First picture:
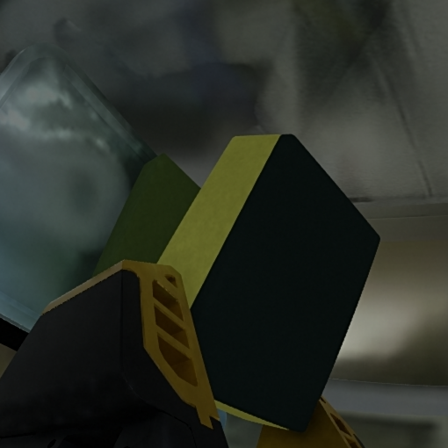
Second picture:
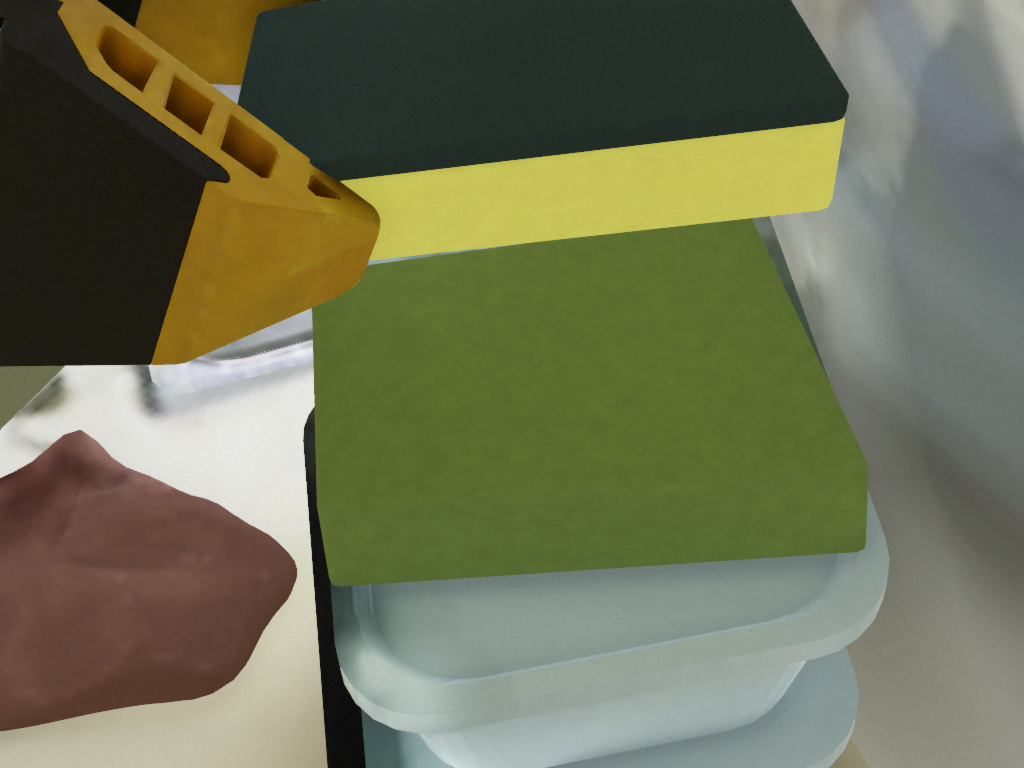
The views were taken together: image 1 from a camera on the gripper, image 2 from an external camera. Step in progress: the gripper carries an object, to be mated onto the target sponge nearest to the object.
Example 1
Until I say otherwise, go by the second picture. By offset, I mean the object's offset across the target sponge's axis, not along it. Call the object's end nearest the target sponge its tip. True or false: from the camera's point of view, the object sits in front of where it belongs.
False

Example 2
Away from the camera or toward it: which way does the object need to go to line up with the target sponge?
toward

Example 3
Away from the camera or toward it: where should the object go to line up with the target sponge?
Toward it

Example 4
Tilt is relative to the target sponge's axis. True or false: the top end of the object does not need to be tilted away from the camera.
True

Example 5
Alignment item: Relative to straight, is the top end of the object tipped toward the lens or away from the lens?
The top end is tipped 12° away from the lens.

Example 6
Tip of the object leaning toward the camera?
Yes

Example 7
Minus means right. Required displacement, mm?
-5.7 mm

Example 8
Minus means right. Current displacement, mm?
5.7 mm

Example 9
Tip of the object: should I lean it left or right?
Left.

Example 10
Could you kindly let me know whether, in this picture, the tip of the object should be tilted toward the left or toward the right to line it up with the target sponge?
The tip should be tilted toward the left.
